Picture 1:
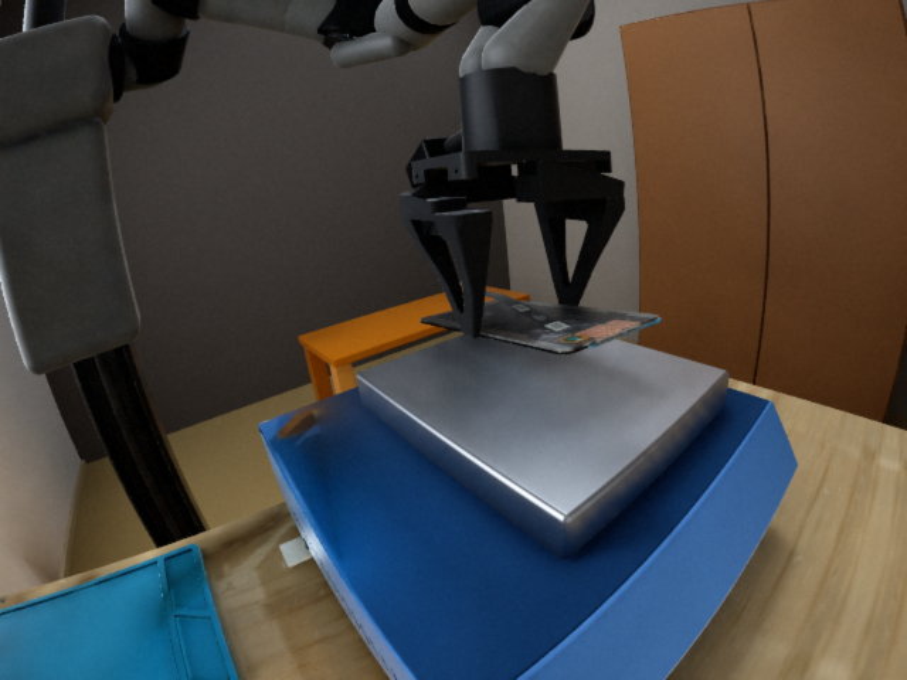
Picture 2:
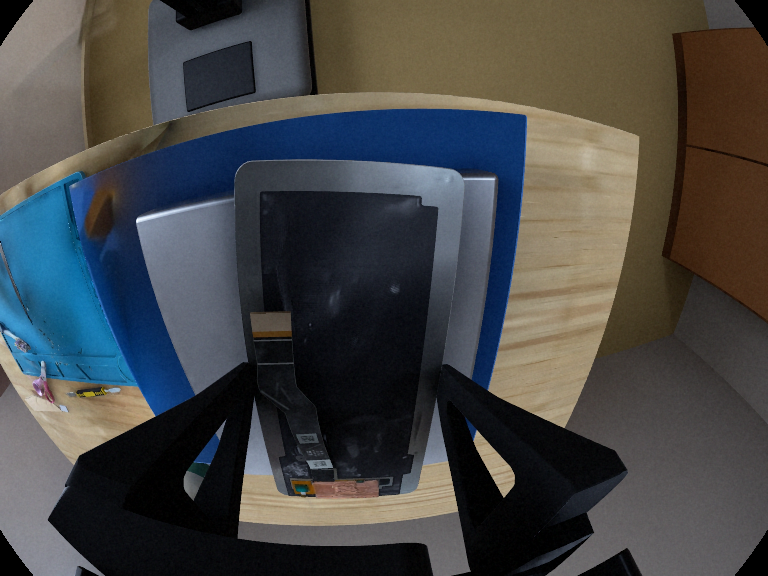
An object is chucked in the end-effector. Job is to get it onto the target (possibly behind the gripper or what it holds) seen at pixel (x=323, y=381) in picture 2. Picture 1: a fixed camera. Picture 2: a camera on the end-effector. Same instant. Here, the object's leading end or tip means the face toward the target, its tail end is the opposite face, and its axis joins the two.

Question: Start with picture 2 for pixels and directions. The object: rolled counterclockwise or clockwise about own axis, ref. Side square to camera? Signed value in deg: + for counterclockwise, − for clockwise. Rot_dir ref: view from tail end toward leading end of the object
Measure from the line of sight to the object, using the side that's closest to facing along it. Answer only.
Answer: -1

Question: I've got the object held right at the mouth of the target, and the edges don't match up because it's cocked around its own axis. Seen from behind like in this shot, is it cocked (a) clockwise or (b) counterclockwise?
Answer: a

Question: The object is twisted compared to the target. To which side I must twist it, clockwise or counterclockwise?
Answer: Counterclockwise

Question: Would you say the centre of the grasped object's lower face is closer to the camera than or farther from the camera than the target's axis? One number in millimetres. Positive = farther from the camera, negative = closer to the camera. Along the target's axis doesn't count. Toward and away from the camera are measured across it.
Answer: -24

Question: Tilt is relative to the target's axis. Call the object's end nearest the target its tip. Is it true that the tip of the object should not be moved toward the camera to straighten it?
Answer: No

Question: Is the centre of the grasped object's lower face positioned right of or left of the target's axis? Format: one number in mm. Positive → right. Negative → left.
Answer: 10
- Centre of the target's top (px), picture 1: (535, 373)
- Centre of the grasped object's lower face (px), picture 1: (524, 320)
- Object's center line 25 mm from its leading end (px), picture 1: (519, 280)
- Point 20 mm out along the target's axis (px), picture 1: (534, 341)
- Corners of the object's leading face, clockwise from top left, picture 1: (417, 322), (500, 301), (666, 319), (568, 357)
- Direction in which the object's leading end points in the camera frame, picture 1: [0.16, 0.96, 0.23]
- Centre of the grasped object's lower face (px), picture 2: (346, 380)
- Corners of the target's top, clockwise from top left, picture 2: (130, 206), (499, 177), (451, 465), (239, 474)
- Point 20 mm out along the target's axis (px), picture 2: (320, 411)
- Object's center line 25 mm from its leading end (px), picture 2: (347, 425)
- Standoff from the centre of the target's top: 24 mm
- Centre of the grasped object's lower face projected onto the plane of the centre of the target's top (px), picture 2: (346, 344)
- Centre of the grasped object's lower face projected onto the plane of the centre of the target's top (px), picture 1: (526, 357)
